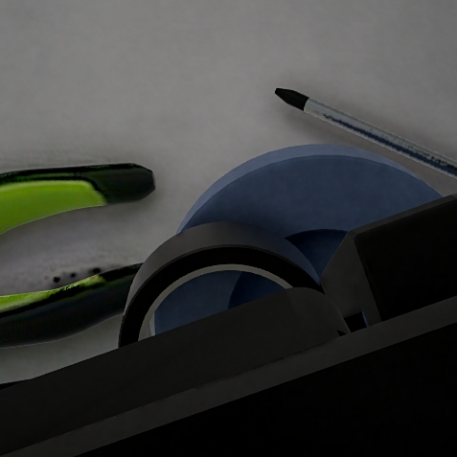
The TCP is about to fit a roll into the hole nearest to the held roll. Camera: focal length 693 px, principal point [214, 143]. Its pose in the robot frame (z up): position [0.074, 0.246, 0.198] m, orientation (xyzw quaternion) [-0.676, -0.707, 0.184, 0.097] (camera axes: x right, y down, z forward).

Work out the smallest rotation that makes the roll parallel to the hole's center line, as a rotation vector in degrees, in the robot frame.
[4, -2, -2]
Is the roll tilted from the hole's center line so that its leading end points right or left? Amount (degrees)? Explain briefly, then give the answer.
Leading end at [226, 317]
10 mm back along its center line: [227, 335]
If it were straight, that would be at [225, 333]
The difference has a component of 2.7 px right
At about 4.15 px/mm, that's 2.7 / 4.15 = 0.7 mm
Its rear end leans asin(0.7 / 10) = 4° that way, so its leading end points left
Final answer: left, 4°
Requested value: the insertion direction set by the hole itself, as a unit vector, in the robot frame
[-0.53, -0.08, -0.85]
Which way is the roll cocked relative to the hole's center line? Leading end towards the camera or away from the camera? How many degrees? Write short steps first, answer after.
If it were straight, the roll would be seen about 23° from end-on
It's seen about 25° from end-on
Its rear end leans 25 - 23 = 2° away from the camera, so its leading end points towards the camera
Final answer: towards, 2°
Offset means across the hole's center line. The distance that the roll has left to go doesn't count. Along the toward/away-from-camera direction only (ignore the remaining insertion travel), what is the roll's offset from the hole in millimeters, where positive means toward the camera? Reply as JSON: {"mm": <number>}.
{"mm": 7.0}
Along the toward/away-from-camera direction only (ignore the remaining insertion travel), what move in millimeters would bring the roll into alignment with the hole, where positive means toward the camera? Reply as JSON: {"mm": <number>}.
{"mm": -7.0}
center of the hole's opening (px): [324, 324]
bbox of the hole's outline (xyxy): [226, 229, 424, 415]
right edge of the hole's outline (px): [424, 315]
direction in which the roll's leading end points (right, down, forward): [-0.02, -0.19, 0.98]
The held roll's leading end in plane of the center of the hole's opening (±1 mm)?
no
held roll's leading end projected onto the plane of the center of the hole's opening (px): [227, 307]
